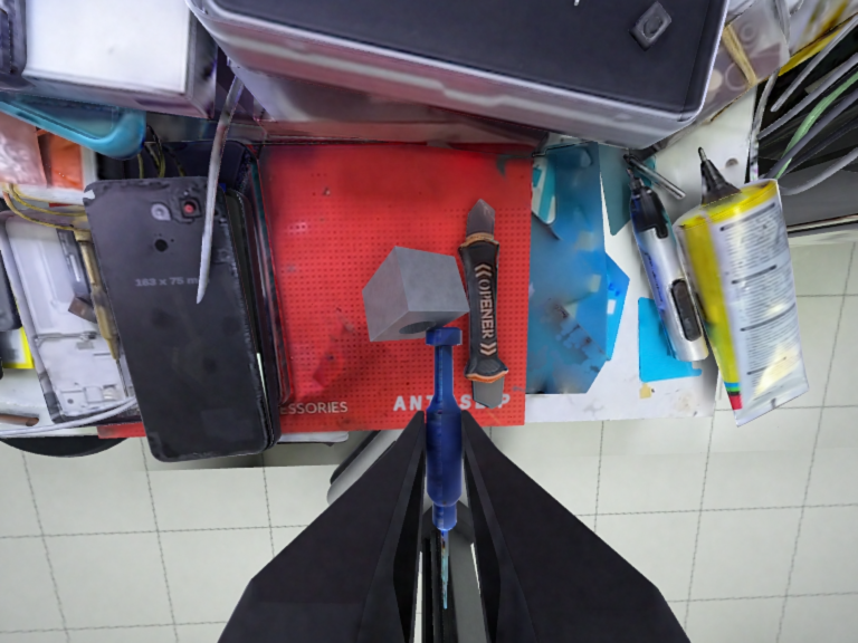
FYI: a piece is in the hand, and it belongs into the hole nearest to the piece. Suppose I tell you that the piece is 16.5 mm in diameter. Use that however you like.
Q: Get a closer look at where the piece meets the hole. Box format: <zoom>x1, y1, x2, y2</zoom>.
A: <zoom>330, 280, 560, 510</zoom>
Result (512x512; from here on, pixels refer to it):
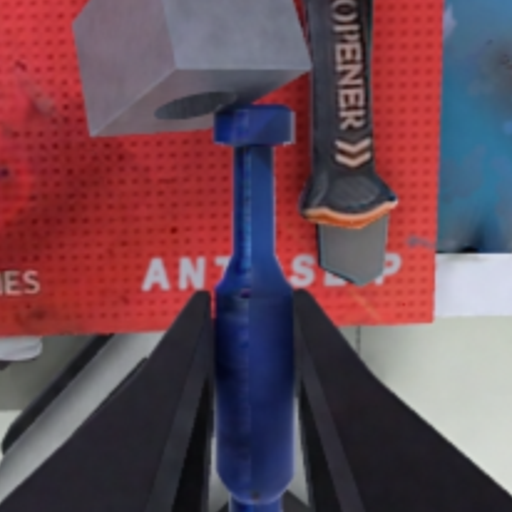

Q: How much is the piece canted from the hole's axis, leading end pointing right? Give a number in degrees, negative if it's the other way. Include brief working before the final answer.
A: Leading end at [253, 105]
50 mm back along its center line: [254, 358]
If it were straight, that would be at [318, 366]
The difference has a component of 59.9 px left
At about 5.29 px/mm, that's 59.9 / 5.29 = 11.3 mm
Its tail end leans asin(11.3 / 50) = 13° that way, so its leading end points right
Answer: 13

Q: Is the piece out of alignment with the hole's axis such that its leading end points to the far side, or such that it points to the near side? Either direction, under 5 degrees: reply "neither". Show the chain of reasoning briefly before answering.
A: If it were straight, the piece would be seen about 76° from end-on
It's seen about 86° from end-on
Its tail end leans 86 - 76 = 10° to the far side, so its leading end points to the near side
Answer: Near side
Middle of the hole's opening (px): [195, 106]
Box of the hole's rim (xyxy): [153, 91, 236, 120]
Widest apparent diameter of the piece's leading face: 80 px
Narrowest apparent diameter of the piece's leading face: 6 px
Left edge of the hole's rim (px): [154, 116]
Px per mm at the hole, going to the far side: 1.3
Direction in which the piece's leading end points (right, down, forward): [0.00, -1.00, 0.09]
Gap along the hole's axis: 2.2 mm
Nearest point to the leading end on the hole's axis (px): [197, 116]
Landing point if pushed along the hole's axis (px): [250, 95]
